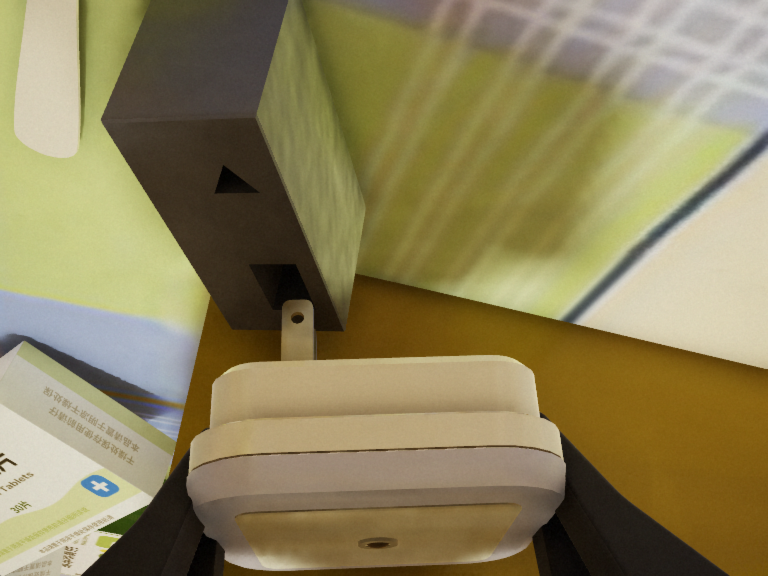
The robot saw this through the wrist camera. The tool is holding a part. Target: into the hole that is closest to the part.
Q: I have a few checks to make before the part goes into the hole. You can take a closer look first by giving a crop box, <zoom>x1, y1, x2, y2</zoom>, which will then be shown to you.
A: <zoom>80, 156, 500, 576</zoom>
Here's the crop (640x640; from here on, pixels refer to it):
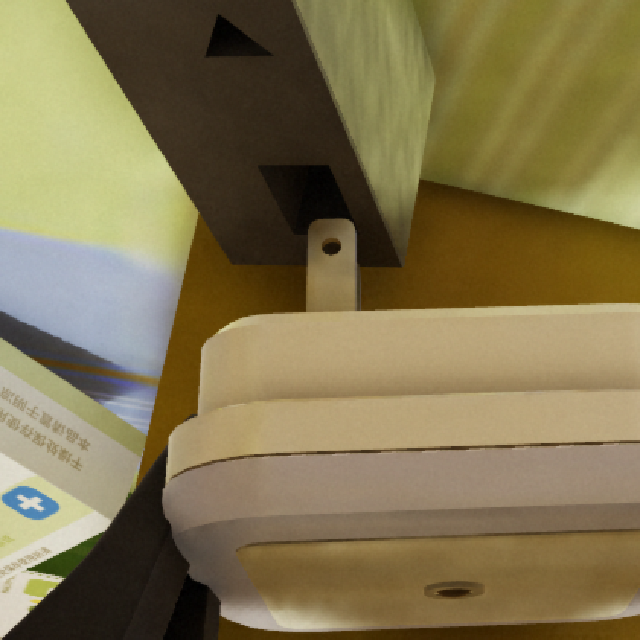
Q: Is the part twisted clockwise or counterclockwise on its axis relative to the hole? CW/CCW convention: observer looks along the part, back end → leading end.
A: Clockwise
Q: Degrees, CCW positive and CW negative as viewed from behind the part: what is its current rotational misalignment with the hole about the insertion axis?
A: -11.1°
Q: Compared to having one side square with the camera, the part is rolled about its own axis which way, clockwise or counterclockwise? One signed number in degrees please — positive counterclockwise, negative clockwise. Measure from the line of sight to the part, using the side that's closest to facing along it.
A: 4.3
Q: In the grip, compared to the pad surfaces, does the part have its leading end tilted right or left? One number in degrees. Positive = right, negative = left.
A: 0.9
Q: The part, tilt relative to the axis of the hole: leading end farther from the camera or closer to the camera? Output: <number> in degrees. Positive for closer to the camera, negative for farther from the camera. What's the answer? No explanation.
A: 2.2
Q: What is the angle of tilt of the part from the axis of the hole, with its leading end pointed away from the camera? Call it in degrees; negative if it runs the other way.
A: -2.2
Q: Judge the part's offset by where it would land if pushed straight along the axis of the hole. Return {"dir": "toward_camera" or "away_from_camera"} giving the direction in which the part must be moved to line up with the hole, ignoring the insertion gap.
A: {"dir": "toward_camera"}
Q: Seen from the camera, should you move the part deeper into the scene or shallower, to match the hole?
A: Shallower
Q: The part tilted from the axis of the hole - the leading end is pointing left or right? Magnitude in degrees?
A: 9.8° left
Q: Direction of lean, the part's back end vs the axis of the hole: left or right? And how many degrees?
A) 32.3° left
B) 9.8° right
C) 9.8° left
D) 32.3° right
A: B
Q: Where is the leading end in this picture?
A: (335, 242)
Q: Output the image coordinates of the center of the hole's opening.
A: (310, 201)
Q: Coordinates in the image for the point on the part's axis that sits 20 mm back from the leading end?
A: (334, 375)
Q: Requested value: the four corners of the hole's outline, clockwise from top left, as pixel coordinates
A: (256, 165), (328, 165), (360, 235), (293, 234)
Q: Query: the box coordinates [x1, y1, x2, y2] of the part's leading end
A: [308, 218, 360, 264]
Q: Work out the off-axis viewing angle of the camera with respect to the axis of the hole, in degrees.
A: 58.7
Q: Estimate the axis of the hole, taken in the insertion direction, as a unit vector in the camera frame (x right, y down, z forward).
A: [0.12, -0.83, 0.54]
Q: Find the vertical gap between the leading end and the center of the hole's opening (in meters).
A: 0.0042
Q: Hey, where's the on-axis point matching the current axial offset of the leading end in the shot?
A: (304, 226)
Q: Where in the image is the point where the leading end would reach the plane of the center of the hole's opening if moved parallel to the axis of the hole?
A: (340, 217)
